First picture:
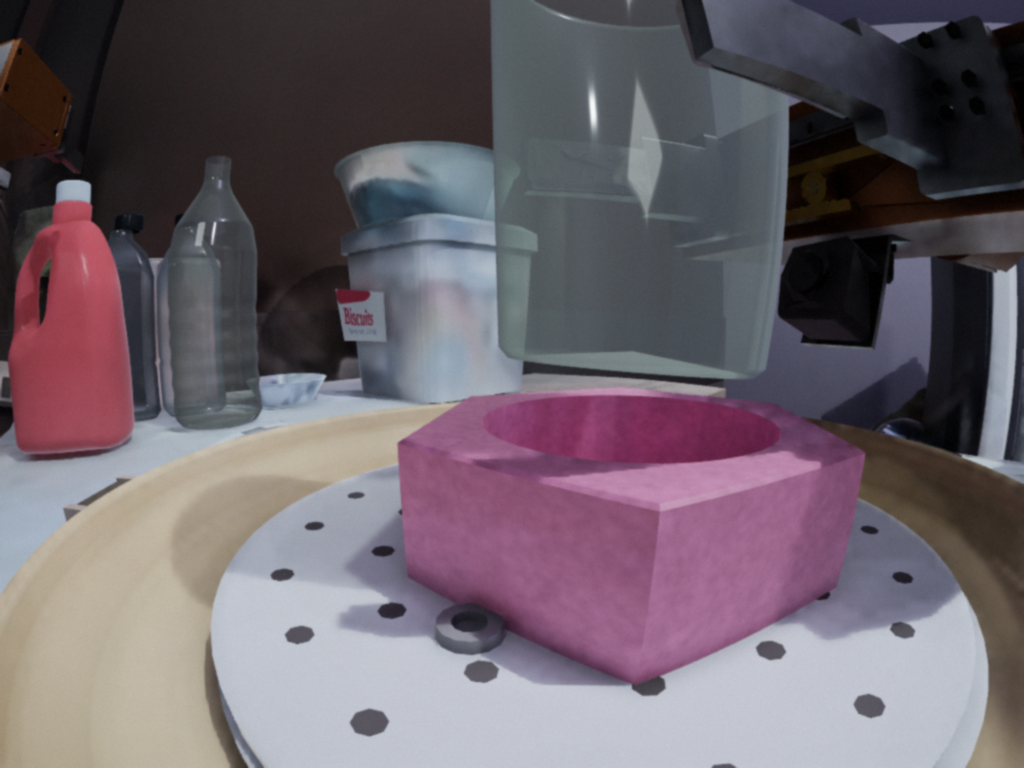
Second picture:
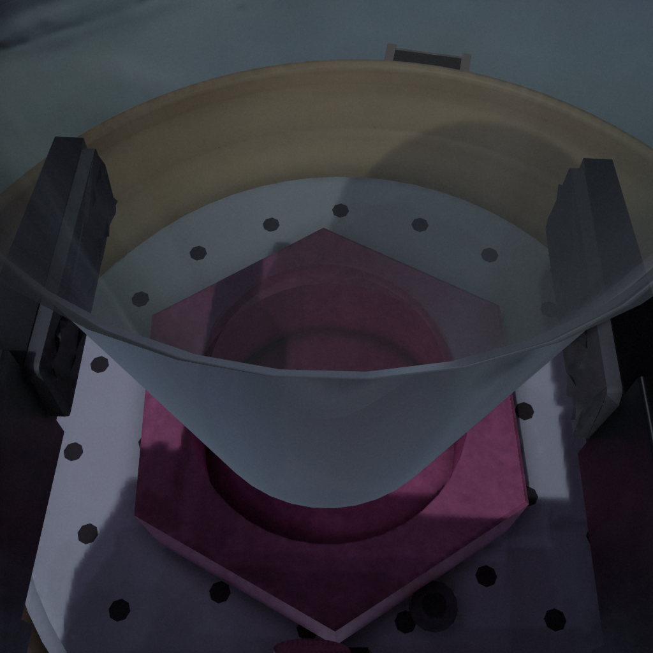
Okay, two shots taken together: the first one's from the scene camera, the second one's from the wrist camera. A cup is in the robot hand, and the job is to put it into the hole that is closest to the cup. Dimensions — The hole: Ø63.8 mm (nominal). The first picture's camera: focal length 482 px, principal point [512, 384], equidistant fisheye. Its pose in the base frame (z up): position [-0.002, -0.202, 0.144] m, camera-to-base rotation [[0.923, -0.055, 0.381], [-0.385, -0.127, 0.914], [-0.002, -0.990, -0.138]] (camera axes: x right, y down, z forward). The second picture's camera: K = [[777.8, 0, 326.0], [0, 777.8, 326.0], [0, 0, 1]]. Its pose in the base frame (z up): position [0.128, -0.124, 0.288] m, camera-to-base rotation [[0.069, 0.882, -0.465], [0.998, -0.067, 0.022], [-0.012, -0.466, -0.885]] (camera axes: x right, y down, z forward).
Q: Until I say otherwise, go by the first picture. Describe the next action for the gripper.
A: Swing the cup's top 3 degrees left and 3 degrees toward the camera, pivoting on its lower end. Then slide it straight in.
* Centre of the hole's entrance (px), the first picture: [631, 419]
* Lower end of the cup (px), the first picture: [631, 366]
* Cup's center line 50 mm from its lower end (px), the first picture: [640, 140]
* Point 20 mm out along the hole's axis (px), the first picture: [634, 325]
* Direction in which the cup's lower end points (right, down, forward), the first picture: [-0.06, 0.99, 0.10]
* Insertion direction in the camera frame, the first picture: [0.00, 0.99, 0.14]
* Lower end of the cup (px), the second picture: [327, 380]
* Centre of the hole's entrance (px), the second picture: [328, 402]
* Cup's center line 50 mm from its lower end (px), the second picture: [328, 273]
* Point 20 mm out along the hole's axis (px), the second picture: [327, 366]
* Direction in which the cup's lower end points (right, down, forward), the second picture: [0.00, 0.40, 0.92]
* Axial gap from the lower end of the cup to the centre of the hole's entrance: 11.4 mm
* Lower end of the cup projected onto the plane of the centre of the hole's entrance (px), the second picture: [328, 400]
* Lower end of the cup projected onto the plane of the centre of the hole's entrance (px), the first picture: [629, 419]

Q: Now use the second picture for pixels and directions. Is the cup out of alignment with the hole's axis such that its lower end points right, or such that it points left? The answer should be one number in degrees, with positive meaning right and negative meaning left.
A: -1
